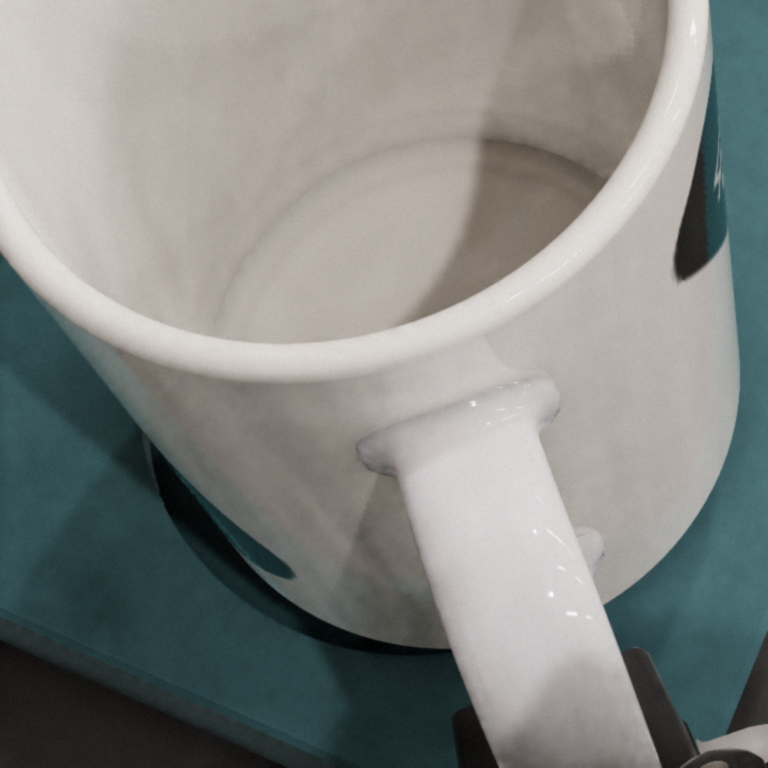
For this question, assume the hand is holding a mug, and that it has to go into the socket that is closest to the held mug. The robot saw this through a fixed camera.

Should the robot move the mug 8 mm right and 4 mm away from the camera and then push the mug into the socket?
Not yet. That move goes the wrong way. Tilt the mug's tail end 9 deg right and 6 deg toward the camera, pivoting on its lower end. Move the mug 8 mm left and 4 mm away from the camera. Then push it straight in.
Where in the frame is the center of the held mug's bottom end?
[459, 383]
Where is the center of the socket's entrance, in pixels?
[410, 386]
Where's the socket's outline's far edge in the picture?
[401, 135]
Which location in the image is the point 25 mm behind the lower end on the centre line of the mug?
[432, 315]
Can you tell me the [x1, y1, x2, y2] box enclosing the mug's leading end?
[191, 138, 739, 650]
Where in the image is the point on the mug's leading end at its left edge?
[190, 410]
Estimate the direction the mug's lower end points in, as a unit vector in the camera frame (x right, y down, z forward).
[0.19, 0.39, 0.90]
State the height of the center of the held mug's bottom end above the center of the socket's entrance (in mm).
13
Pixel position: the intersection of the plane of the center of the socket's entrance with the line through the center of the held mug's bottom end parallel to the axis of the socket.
[460, 408]
